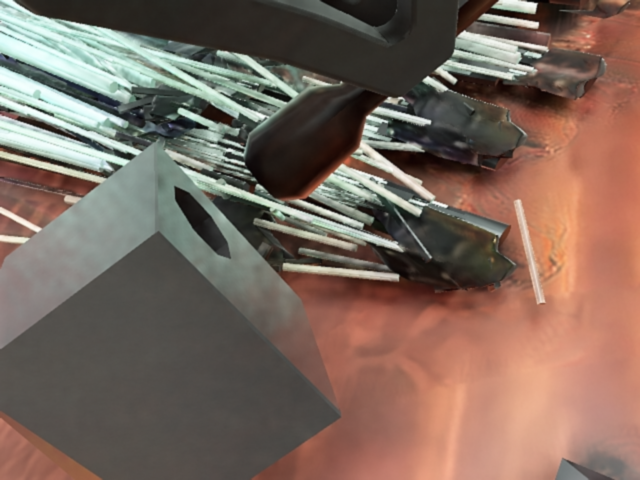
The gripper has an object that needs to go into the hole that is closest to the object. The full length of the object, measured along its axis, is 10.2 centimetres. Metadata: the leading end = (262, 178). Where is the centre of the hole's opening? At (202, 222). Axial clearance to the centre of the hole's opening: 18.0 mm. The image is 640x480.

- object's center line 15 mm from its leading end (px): (316, 131)
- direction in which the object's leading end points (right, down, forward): [-0.76, 0.62, 0.20]
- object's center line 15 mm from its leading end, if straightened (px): (320, 135)
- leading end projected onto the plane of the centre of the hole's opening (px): (195, 228)

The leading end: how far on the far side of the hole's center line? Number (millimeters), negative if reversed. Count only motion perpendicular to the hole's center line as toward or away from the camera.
-8.4

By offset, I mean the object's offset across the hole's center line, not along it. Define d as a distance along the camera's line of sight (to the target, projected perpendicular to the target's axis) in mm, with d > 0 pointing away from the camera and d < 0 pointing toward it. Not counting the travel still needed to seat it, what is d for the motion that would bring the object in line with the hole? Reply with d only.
8.4

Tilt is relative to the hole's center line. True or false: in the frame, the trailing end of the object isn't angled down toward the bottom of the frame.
True

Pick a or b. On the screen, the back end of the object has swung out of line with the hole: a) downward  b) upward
b

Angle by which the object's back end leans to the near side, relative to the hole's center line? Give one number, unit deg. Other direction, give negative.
4

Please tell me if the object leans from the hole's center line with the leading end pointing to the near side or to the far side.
far side
